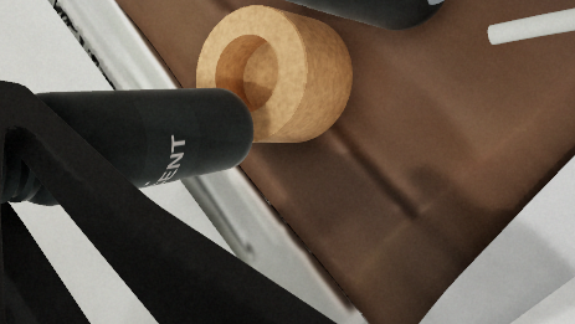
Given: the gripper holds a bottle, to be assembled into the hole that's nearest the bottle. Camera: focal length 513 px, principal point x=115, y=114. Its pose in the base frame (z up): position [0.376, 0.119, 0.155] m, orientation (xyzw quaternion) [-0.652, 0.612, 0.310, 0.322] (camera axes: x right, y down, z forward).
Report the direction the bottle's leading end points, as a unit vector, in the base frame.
[0.09, 0.10, -0.99]

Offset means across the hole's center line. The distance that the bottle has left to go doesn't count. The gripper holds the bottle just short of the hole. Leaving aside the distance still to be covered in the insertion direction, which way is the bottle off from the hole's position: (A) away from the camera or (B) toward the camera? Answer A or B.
B

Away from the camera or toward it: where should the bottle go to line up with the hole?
Away from it

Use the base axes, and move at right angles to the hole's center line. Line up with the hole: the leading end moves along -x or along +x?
+x

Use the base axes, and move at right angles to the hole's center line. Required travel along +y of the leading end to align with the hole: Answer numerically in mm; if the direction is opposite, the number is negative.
6.9

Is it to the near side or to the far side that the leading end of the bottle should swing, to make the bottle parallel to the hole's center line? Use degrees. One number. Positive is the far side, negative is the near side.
-6

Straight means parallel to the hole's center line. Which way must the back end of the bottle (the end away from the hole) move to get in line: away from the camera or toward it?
Away from the camera

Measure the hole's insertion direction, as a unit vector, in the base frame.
[0.00, 0.00, -1.00]

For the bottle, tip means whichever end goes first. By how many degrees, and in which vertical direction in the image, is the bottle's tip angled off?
5° up

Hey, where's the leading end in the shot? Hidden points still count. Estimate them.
x=220, y=128

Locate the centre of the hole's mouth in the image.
x=244, y=73

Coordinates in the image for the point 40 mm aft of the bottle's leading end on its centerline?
x=119, y=140

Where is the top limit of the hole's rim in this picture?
x=248, y=34

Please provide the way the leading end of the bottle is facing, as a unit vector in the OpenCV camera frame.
[0.73, -0.05, 0.68]

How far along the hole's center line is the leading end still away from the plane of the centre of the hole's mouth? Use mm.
17.5 mm

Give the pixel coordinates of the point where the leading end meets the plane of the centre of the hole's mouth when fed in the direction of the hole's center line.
x=259, y=129

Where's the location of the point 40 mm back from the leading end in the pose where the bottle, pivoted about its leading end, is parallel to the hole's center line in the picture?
x=108, y=124
